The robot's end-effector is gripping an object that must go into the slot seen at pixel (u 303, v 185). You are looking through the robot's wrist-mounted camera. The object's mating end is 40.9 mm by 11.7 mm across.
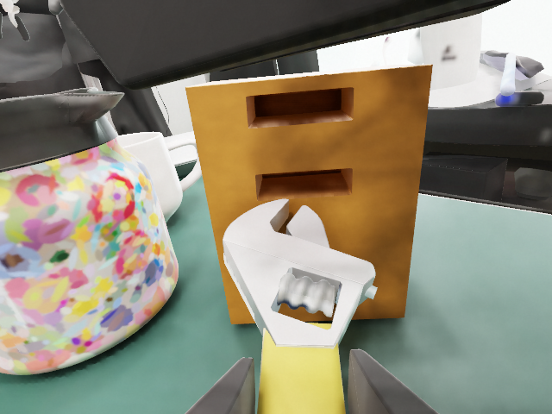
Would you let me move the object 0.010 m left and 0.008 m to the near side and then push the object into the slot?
Not yet. That move goes the wrong way. Tilt the object's tail end 13 degrees to the near side, pivoting on its leading end. Turn it 6 degrees counterclockwise, as seen from its tail end. Shift the object 0.010 m right and 0.008 m to the near side. Then push it straight in.
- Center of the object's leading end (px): [281, 207]
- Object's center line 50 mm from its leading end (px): [277, 309]
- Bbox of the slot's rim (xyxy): [254, 167, 352, 201]
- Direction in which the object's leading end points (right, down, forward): [0.04, -0.61, 0.79]
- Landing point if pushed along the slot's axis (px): [282, 203]
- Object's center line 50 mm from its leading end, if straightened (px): [278, 281]
